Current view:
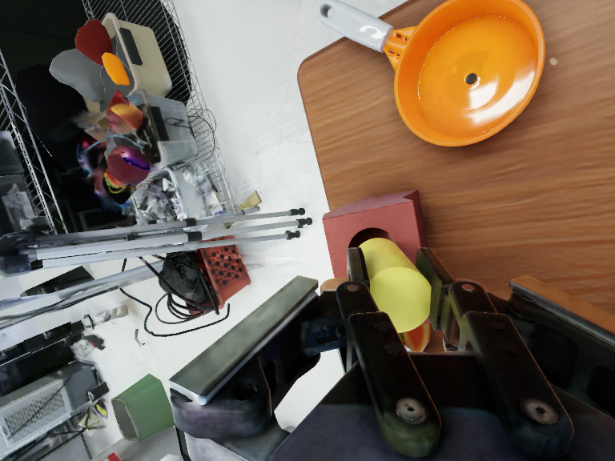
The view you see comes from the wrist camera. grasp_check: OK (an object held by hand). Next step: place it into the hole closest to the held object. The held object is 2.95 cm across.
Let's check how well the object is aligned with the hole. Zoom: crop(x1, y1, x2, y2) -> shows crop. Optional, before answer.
crop(310, 200, 450, 340)
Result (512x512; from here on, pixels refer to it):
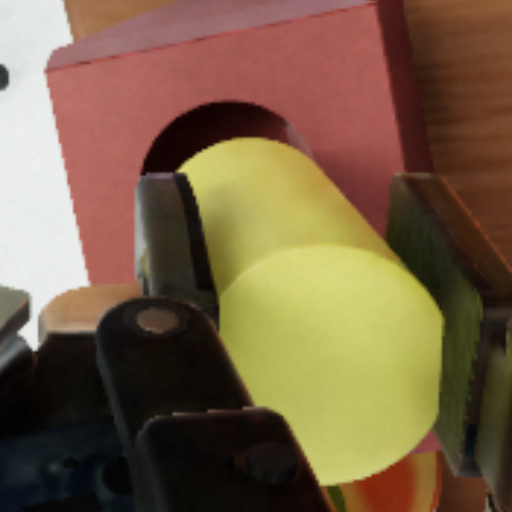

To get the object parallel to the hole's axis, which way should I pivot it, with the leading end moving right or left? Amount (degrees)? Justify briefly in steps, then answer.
Leading end at (247, 226)
50 mm back along its center line: (307, 338)
If it were straight, that would be at (294, 320)
The difference has a component of 13.9 px right
At about 8.29 px/mm, that's 13.9 / 8.29 = 1.7 mm
Its tail end leans asin(1.7 / 50) = 2° that way, so its leading end points left
So: 2° right

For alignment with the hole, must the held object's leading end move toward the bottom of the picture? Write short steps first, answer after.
Leading end at (247, 226), hole at (228, 188)
Gap along the axis ≈ 17.6 mm
Pushed straight in, it lands at (236, 203)
Its miss has a component of 15.3 px toward the bottom of the picture
Scale that way ≈ 5.58 px/mm
Offset = 15.3 / 5.58 = 2.7 mm
So: No

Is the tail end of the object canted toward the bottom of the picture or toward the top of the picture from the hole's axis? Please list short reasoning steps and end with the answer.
Leading end at (247, 226)
50 mm back along its center line: (307, 338)
If it were straight, that would be at (294, 320)
The difference has a component of 18.2 px toward the bottom of the picture
At about 7.87 px/mm, that's 18.2 / 7.87 = 2.3 mm
Its tail end leans asin(2.3 / 50) = 3° that way, so its leading end points toward the top of the picture
So: Down

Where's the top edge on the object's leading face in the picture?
(251, 137)

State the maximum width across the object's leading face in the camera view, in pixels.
184

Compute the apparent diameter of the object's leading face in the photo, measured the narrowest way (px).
174

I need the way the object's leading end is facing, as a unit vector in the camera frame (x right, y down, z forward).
[0.05, -0.18, 0.98]

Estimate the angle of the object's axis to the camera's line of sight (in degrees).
18

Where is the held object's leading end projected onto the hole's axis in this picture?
(239, 210)

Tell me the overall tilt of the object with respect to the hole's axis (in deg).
3
